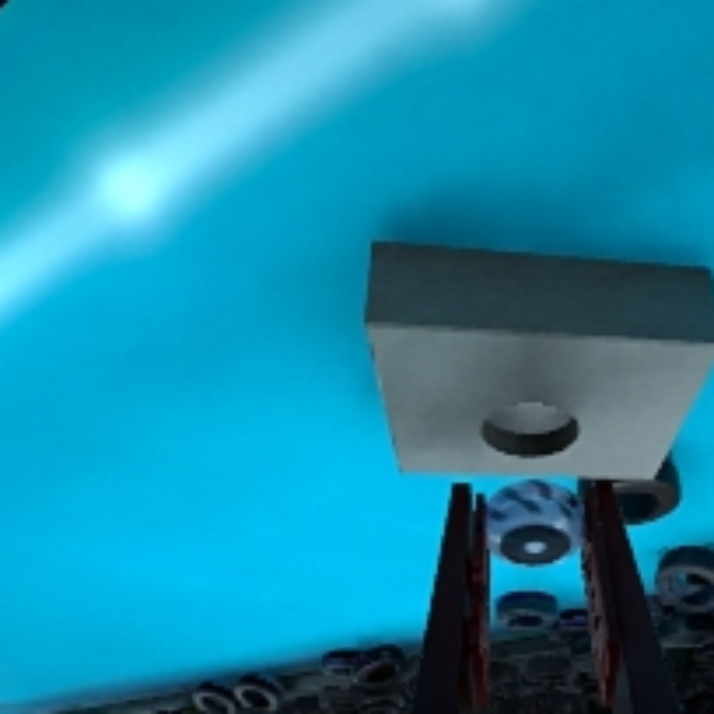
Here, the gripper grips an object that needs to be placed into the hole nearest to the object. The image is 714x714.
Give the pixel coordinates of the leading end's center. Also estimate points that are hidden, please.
(533,503)
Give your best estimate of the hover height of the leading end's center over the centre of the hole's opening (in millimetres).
21
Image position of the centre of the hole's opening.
(530,432)
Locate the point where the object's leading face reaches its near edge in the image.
(532,475)
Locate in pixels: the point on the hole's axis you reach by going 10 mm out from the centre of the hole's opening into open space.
(531,468)
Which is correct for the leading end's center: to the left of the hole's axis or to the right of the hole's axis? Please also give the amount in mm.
0 mm
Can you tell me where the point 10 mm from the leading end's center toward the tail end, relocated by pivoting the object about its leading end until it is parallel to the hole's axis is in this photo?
(534,544)
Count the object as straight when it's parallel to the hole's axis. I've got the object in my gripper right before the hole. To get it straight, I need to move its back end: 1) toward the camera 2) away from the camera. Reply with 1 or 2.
2
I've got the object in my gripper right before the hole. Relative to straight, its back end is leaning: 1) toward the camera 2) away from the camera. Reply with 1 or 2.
1
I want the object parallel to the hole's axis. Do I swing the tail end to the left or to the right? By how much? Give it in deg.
1 degree left
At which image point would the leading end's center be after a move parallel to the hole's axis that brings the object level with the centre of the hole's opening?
(531,426)
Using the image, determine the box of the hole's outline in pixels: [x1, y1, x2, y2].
[481, 403, 579, 457]
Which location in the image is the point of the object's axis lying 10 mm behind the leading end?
(534,539)
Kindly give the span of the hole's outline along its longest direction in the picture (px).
98
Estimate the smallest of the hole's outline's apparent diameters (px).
54
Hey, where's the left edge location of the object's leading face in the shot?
(489,505)
